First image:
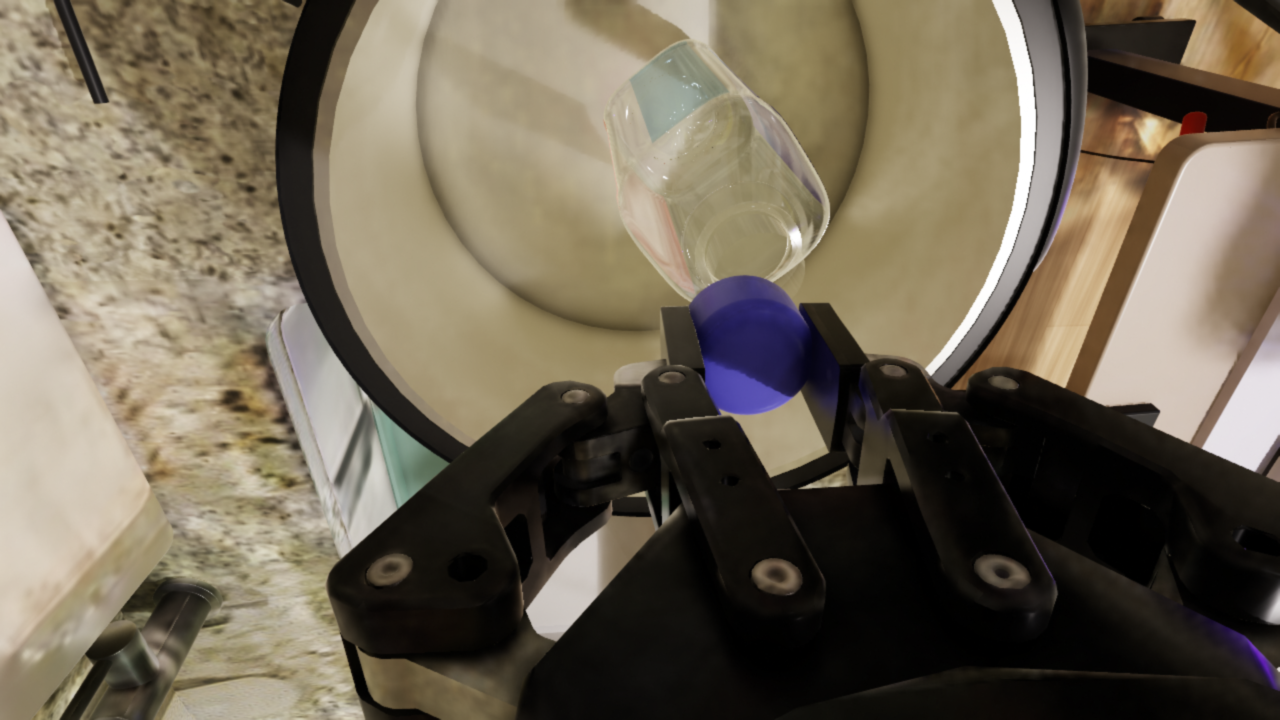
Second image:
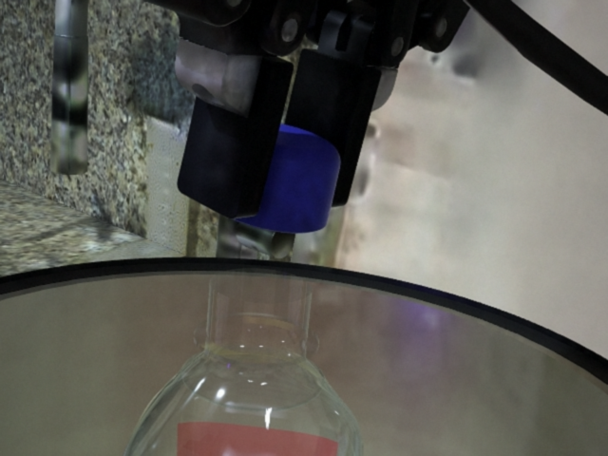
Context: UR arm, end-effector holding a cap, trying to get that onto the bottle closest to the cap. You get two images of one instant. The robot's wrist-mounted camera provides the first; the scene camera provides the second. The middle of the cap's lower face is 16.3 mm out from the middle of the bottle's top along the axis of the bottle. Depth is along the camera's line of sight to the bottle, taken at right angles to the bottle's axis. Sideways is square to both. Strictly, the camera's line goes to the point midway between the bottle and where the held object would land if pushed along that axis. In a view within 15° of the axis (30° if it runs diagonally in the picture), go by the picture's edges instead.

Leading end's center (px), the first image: (739, 331)
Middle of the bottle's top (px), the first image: (759, 275)
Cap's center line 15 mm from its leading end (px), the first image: (750, 356)
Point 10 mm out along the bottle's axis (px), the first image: (768, 292)
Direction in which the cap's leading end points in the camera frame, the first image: [-0.04, -0.44, 0.90]
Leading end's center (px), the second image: (267, 209)
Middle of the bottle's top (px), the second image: (260, 284)
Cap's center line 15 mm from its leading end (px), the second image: (279, 154)
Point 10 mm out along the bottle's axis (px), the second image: (264, 246)
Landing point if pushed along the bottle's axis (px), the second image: (262, 270)
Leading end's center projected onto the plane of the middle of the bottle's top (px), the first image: (727, 301)
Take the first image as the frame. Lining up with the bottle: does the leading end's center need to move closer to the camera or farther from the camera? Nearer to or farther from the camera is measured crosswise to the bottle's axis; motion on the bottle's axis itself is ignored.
Closer
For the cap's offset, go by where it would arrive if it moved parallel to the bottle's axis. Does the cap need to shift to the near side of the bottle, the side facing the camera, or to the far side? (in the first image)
near
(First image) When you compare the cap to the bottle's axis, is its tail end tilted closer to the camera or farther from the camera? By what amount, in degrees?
8.4° closer
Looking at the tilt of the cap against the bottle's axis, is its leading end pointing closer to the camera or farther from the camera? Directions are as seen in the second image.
Farther
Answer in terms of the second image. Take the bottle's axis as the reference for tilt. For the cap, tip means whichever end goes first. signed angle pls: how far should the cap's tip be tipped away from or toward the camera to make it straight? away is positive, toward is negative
-3.7°
